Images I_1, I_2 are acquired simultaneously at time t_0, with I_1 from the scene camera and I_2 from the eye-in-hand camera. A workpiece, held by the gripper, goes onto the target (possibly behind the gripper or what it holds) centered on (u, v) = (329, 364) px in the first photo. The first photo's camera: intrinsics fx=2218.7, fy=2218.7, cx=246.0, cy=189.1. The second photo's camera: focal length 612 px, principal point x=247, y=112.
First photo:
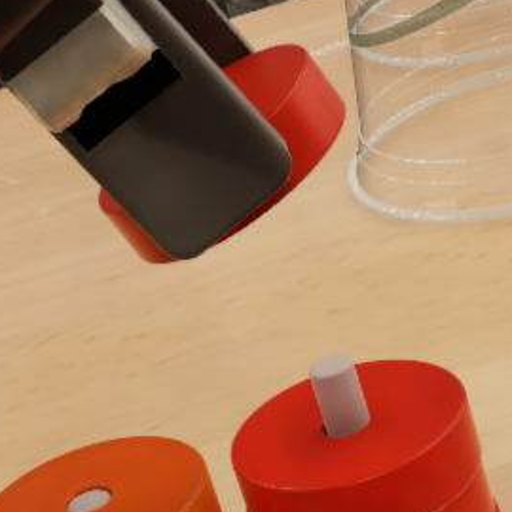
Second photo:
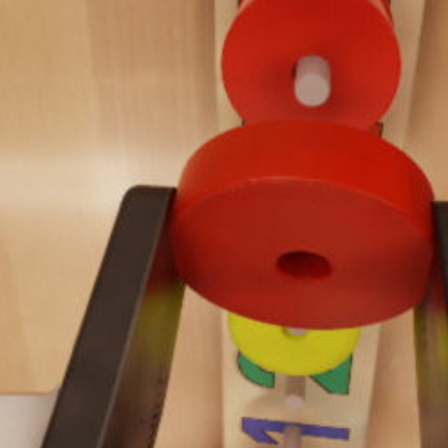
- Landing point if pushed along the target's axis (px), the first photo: x=303, y=371
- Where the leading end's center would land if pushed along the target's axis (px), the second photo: x=309, y=110
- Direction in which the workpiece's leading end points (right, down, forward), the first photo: [0.58, 0.75, 0.31]
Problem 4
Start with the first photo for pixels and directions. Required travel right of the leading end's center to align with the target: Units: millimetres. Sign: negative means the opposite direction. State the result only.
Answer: 4.0
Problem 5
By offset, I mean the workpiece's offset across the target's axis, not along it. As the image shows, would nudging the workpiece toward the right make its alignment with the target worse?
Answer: No
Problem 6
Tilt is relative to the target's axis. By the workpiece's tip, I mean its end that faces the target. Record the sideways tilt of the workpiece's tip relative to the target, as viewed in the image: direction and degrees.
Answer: Right, 19.3°
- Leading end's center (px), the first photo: x=242, y=179
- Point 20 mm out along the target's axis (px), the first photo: x=292, y=246
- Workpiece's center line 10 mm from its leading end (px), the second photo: x=298, y=265
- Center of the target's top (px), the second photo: x=312, y=91
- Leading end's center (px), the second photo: x=303, y=205
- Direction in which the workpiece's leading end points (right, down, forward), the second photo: [0.13, -0.70, 0.70]
